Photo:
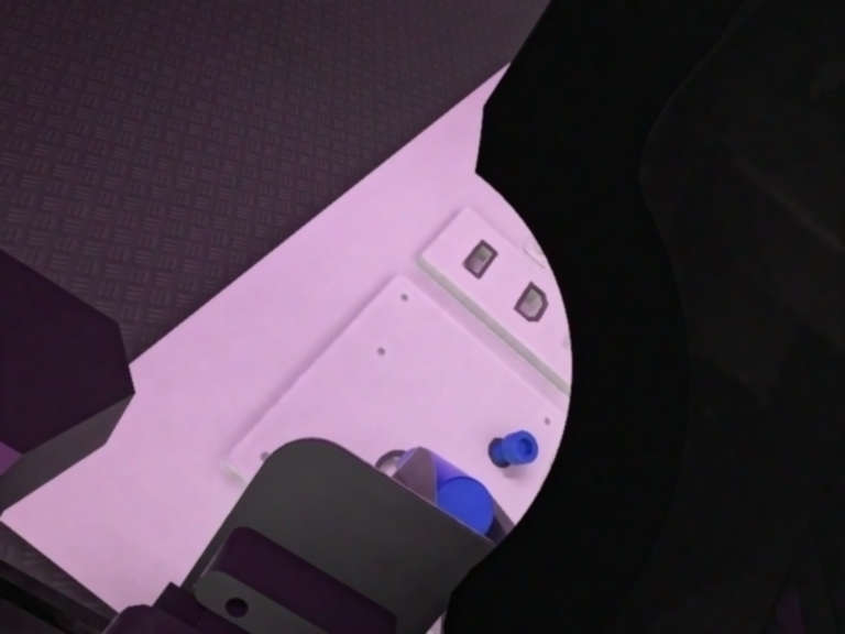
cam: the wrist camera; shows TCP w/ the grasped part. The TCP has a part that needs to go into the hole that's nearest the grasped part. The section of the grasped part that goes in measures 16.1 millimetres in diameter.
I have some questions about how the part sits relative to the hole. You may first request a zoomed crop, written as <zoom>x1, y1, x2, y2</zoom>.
<zoom>340, 370, 530, 560</zoom>
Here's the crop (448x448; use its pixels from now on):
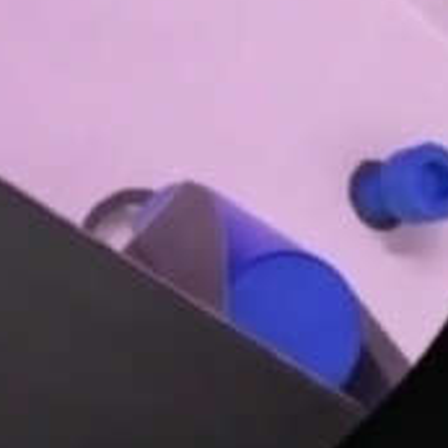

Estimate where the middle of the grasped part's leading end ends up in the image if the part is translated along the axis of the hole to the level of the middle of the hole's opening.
[130, 251]

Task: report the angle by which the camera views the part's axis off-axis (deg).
15.8 degrees

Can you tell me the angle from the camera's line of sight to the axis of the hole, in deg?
20.7 degrees

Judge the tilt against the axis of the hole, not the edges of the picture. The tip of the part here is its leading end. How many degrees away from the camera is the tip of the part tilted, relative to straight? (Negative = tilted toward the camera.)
14.1°

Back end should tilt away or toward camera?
away

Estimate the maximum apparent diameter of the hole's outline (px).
110 px

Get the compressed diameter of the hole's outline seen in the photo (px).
97 px

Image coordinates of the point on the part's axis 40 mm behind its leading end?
[259, 309]

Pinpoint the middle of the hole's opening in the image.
[137, 258]

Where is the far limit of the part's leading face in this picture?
[238, 228]

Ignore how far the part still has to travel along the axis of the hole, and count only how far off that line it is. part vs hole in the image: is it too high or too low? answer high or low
high

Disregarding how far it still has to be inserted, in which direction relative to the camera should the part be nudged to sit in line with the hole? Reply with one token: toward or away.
away

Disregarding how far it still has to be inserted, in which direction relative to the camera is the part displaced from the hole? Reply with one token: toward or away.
toward

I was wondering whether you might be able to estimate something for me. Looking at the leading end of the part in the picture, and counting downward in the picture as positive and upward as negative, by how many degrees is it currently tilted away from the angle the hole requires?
-13.1°

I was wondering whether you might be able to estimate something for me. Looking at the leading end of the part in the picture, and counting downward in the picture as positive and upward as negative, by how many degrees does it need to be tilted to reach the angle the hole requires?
+13.1°

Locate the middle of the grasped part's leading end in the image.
[185, 238]
